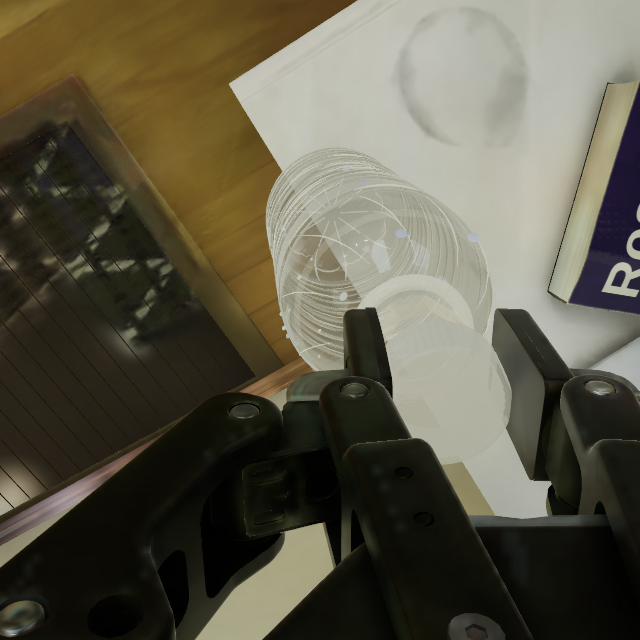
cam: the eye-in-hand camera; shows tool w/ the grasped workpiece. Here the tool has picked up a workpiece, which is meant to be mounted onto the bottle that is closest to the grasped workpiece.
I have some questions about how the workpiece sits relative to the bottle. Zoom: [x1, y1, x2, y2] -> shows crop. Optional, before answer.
[340, 230, 570, 460]
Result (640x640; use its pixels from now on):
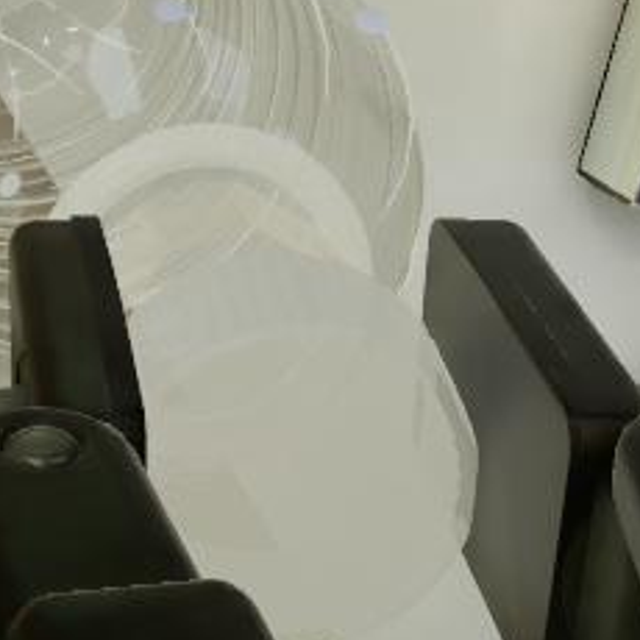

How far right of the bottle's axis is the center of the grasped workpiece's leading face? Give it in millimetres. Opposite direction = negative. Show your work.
Leading end at [265, 415], bottle at [233, 345]
Gap along the axis ≈ 10.1 mm
Pushed straight on, it lands at [236, 369]
Its miss has a component of 4.4 px right
Scale that way ≈ 11.5 px/mm
Offset = 4.4 / 11.5 = 0.4 mm
Final answer: 0.4

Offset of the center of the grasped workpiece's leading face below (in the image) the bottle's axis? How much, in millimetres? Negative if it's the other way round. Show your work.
Leading end at [265, 415], bottle at [233, 345]
Gap along the axis ≈ 10.1 mm
Pushed straight on, it lands at [236, 369]
Its miss has a component of 23.7 px down in the image
Scale that way ≈ 10.92 px/mm
Offset = 23.7 / 10.92 = 2.2 mm
Final answer: 2.2

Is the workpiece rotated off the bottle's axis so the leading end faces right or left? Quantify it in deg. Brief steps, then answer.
Leading end at [265, 415]
10 mm back along its center line: [285, 475]
If it were straight, that would be at [298, 466]
The difference has a component of 12.5 px left
At about 12.81 px/mm, that's 12.5 / 12.81 = 1.0 mm
Its tail end leans asin(1.0 / 10) = 6° that way, so its leading end points right
Final answer: 6° right

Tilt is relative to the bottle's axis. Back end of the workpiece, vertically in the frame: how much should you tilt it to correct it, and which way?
4°, up

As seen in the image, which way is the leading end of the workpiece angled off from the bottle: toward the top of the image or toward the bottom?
top
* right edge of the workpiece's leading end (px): [445, 416]
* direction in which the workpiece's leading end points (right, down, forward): [0.00, -0.39, 0.92]
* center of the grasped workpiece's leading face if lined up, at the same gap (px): [262, 390]
